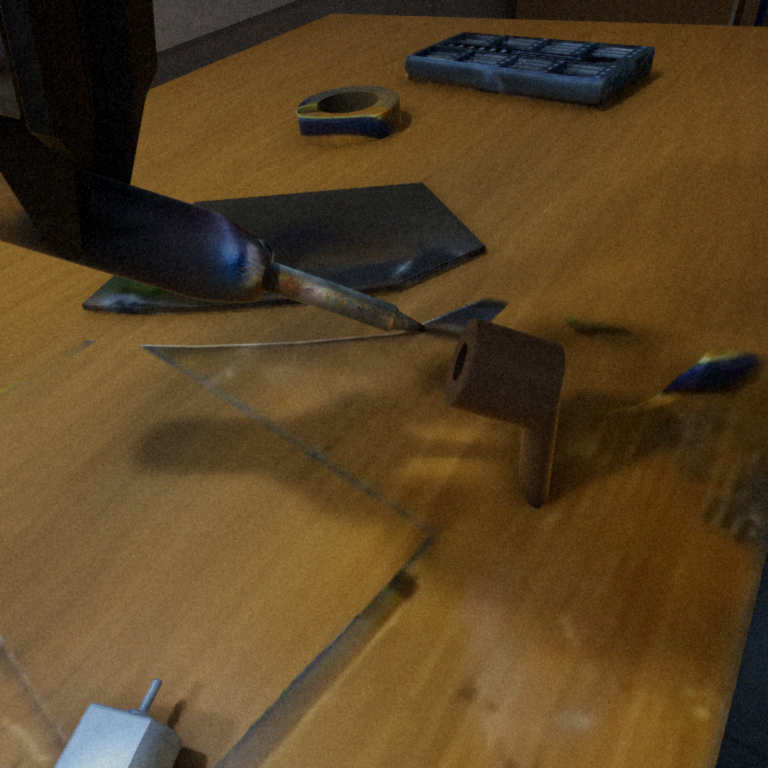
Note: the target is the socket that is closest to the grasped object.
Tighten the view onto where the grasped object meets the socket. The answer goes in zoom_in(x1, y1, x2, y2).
zoom_in(280, 250, 470, 440)
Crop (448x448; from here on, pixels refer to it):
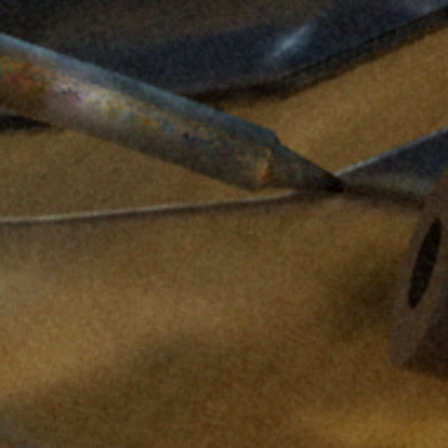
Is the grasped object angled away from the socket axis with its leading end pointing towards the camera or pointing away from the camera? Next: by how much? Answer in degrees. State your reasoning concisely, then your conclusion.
If it were straight, the grasped object would be seen about 82° from end-on
It's seen about 81° from end-on
Its back end leans 82 - 81 = 1° towards the camera, so its leading end points away from the camera
Answer: Away, 1 deg
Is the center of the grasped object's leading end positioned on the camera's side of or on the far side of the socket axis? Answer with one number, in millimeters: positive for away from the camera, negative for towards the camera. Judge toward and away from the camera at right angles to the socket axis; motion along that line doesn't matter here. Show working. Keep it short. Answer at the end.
Leading end at (347, 188), socket at (424, 263)
Gap along the axis ≈ 8.6 mm
Pushed straight in, it lands at (425, 212)
Its miss has a component of 14.9 px away from the camera
Scale that way ≈ 2.03 px/mm
Offset = 14.9 / 2.03 = 7.3 mm
Answer: 7.3
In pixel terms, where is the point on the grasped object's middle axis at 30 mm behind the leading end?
(66, 103)
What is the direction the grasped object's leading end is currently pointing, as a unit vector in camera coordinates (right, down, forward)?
[0.95, 0.28, 0.11]
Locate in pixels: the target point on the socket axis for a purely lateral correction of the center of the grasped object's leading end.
(343, 239)
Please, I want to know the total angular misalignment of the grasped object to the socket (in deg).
0 deg
